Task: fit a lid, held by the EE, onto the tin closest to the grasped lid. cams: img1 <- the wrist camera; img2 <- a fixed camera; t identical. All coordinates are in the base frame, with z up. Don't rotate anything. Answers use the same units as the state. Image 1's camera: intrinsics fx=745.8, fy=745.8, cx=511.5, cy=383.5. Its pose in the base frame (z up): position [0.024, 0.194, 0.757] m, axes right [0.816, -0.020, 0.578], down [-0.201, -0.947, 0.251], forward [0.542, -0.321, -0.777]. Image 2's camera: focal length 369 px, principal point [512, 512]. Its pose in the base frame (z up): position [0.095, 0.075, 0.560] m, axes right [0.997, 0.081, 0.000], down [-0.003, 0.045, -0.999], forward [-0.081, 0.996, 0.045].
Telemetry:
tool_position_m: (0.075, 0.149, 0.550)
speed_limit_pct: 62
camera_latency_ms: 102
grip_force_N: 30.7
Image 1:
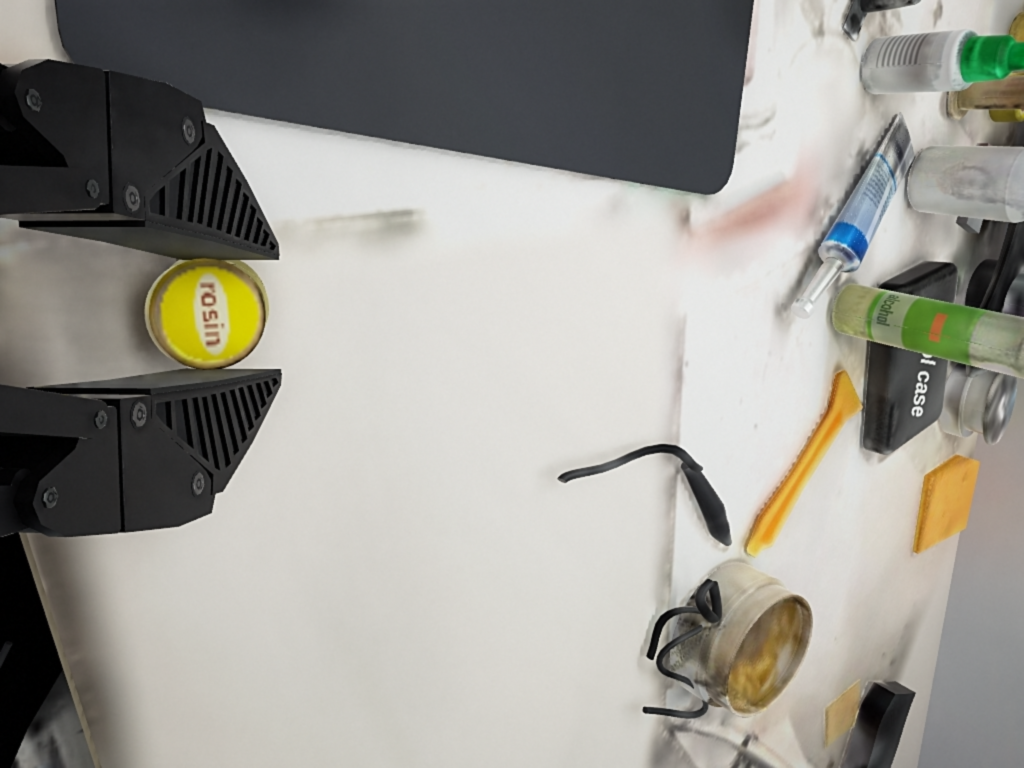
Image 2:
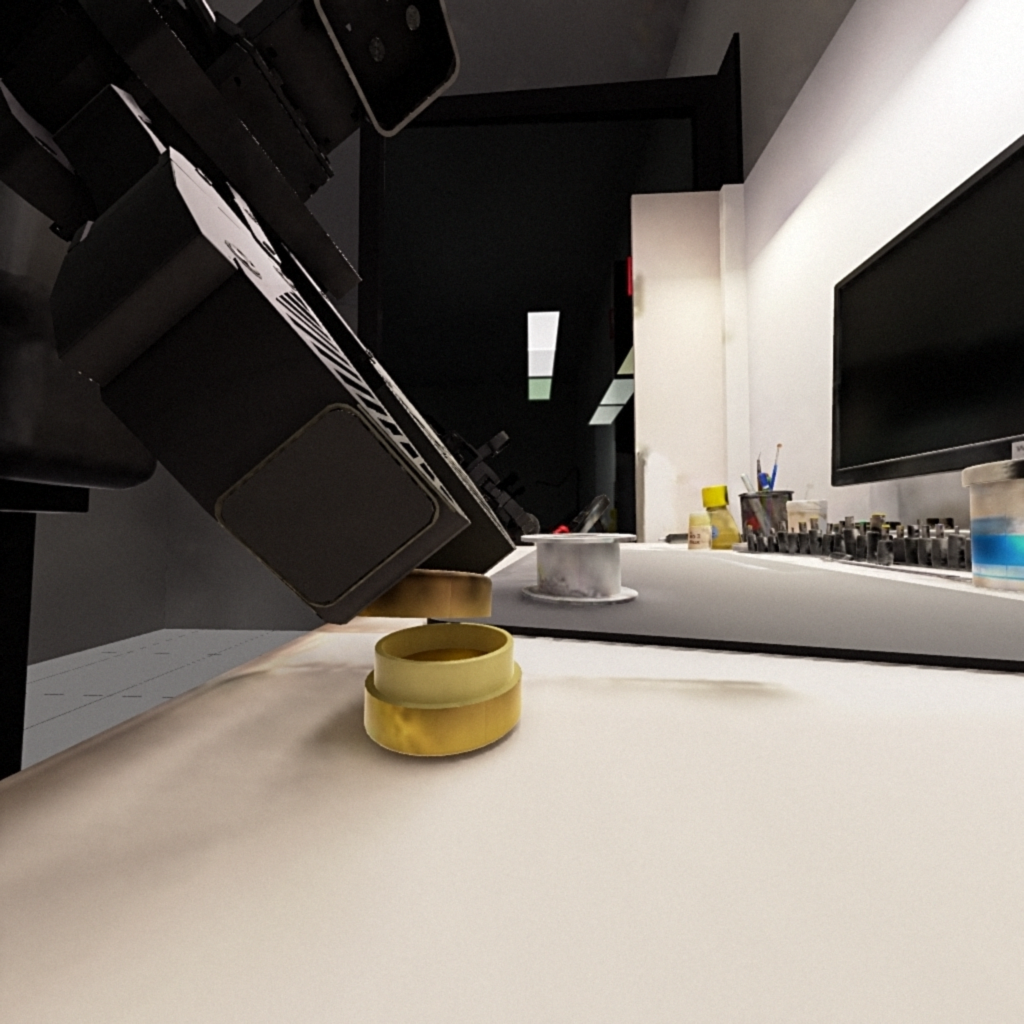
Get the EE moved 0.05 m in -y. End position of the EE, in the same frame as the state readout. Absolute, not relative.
(0.075, 0.099, 0.550)
